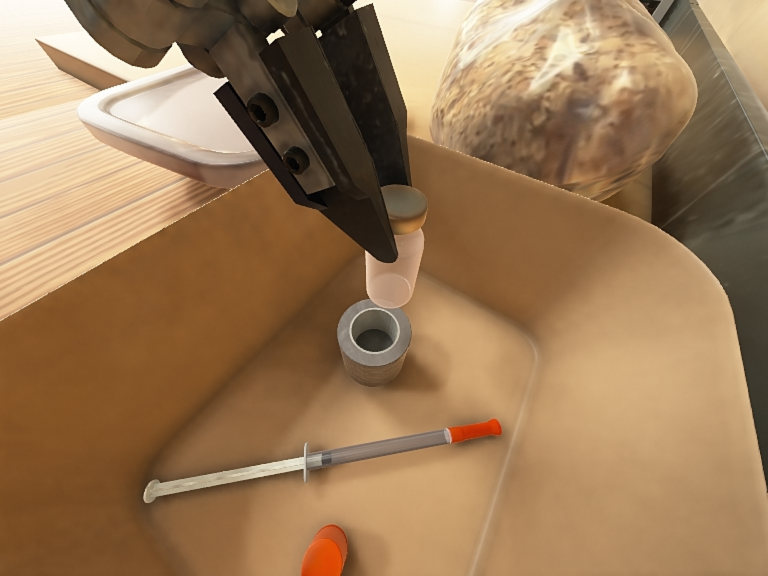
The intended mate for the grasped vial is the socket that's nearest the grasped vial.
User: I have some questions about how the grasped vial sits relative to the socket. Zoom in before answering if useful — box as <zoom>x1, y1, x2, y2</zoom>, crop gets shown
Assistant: <zoom>300, 180, 510, 390</zoom>
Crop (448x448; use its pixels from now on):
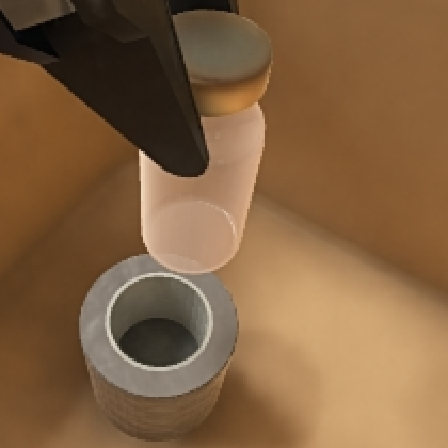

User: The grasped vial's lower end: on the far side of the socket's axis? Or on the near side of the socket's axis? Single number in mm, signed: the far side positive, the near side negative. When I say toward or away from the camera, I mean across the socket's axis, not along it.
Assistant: 10.0

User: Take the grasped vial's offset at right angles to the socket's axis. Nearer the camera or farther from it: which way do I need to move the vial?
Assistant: Nearer the camera.

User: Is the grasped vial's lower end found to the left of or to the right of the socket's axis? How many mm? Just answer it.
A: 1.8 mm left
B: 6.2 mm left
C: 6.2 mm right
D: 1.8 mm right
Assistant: C

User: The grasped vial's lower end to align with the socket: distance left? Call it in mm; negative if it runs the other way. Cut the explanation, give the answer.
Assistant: 6.2

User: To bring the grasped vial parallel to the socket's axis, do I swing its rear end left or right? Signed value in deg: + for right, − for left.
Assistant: 1

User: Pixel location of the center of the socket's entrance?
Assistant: [159, 319]

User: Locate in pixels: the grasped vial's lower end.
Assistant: [191, 234]

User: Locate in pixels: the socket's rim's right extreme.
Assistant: [208, 323]

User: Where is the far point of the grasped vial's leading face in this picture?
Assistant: [193, 197]

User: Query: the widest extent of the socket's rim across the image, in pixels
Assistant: 99

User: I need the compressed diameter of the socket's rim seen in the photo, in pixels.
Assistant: 91

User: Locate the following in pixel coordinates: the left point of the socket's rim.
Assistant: [110, 315]

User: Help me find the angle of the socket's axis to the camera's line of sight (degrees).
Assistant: 25

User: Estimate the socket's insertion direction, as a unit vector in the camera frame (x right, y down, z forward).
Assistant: [-0.05, 0.57, 0.82]

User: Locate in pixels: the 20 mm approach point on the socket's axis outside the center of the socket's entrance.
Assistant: [160, 282]

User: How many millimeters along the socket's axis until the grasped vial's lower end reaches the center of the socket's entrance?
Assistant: 26.0 mm

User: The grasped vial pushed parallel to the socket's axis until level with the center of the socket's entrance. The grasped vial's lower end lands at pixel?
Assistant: [185, 287]
